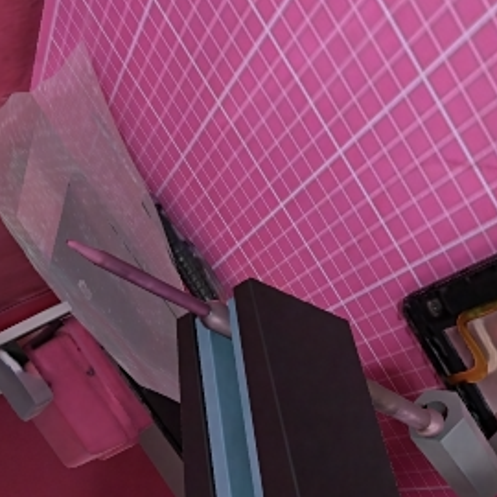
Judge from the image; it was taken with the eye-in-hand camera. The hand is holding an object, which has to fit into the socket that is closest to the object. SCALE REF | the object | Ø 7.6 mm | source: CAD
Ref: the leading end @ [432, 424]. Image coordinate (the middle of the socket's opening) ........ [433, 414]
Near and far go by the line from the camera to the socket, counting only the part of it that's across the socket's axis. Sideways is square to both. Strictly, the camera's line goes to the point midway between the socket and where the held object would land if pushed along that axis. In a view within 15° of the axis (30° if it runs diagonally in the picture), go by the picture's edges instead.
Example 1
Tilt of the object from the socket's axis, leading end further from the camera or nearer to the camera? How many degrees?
Further, 7°
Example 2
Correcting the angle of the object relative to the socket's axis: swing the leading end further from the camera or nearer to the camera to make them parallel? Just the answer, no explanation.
Nearer
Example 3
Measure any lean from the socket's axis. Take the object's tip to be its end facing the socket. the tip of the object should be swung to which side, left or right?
left
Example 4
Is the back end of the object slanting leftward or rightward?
It slants leftward.
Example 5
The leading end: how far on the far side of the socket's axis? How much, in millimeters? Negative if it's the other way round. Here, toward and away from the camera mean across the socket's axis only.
-4.8
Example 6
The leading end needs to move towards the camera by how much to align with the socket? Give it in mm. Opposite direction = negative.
-4.8
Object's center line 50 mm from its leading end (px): [321, 368]
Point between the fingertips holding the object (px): [268, 324]
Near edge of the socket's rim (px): [440, 424]
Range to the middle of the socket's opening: 17.9 cm
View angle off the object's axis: 31°
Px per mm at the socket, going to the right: 3.6
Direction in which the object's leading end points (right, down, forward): [0.57, 0.31, 0.76]
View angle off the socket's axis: 36°
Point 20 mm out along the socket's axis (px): [406, 376]
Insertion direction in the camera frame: [0.44, 0.55, 0.71]
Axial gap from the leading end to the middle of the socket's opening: 2.8 mm
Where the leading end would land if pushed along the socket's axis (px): [436, 429]
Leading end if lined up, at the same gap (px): [429, 409]
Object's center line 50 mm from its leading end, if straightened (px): [351, 314]
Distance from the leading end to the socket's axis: 5.1 mm
